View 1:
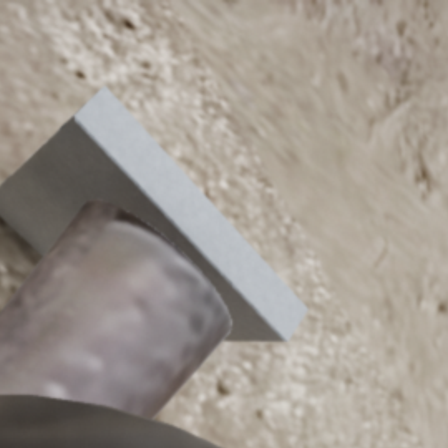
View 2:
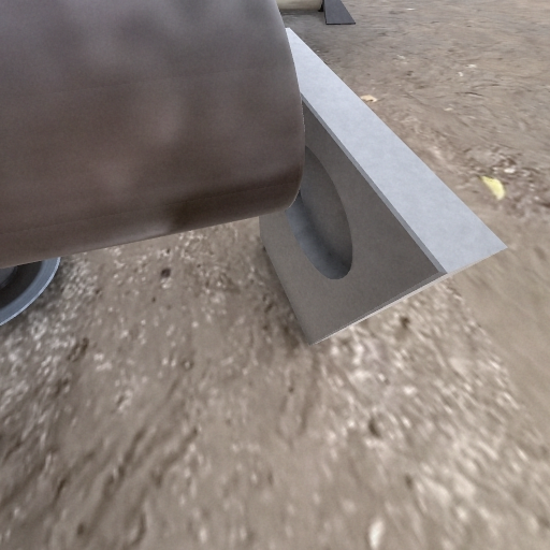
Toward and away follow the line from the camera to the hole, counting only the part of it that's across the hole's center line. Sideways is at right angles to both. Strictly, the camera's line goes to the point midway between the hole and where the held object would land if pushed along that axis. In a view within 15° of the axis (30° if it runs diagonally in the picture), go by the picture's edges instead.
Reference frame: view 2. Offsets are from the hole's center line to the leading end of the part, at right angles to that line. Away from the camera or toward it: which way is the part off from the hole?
toward
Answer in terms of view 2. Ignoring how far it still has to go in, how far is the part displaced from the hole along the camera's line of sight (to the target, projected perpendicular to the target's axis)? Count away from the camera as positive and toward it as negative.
-14 mm
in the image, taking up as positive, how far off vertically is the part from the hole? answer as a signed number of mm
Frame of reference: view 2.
+31 mm
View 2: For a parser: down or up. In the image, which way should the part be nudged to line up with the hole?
down
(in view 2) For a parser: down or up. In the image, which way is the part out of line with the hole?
up
